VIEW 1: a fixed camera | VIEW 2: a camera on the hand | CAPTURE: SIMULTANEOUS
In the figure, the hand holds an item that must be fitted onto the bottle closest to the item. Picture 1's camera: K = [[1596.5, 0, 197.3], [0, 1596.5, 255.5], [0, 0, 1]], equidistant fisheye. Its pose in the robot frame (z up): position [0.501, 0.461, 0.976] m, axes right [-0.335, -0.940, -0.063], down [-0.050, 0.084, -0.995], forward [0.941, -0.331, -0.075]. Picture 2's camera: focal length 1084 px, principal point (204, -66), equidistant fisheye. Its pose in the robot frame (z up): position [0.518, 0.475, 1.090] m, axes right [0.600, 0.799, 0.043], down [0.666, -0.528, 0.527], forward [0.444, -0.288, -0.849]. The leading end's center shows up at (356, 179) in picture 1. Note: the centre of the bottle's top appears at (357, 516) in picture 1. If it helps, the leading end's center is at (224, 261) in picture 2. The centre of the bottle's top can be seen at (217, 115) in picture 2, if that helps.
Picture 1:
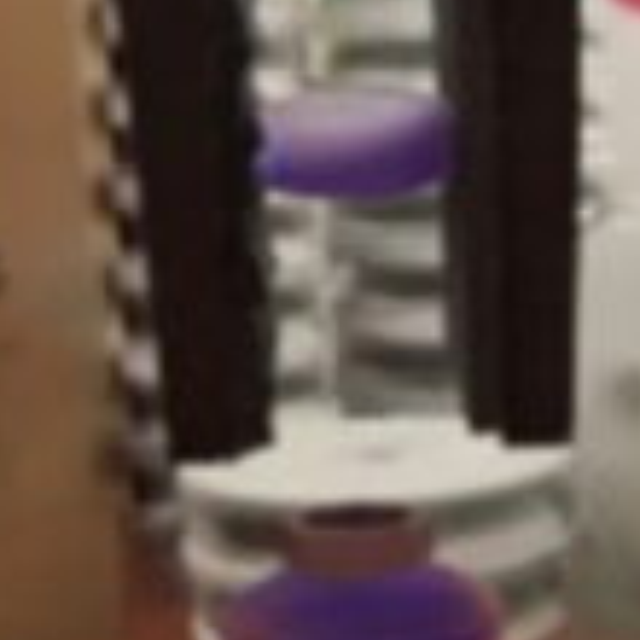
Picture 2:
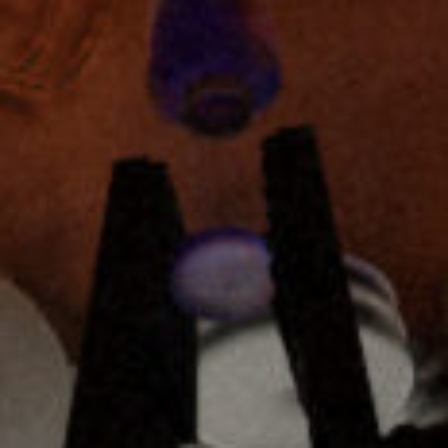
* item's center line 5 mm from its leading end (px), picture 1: (353, 126)
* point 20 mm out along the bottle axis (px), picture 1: (345, 293)
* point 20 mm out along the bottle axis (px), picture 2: (223, 193)
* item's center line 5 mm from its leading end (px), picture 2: (225, 280)
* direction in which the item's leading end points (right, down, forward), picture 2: [0.01, -0.33, 0.94]
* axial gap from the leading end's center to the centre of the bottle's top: 29.7 mm
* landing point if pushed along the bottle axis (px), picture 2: (215, 141)
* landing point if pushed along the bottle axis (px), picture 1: (373, 499)
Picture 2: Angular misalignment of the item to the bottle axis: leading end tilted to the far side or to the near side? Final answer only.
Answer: far side
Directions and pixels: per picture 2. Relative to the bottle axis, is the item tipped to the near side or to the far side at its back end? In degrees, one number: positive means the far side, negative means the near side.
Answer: -13
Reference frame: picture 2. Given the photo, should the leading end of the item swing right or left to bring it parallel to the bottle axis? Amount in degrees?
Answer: 2 degrees left
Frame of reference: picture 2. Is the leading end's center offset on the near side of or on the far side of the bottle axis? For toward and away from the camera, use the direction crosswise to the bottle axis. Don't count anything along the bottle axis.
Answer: far side
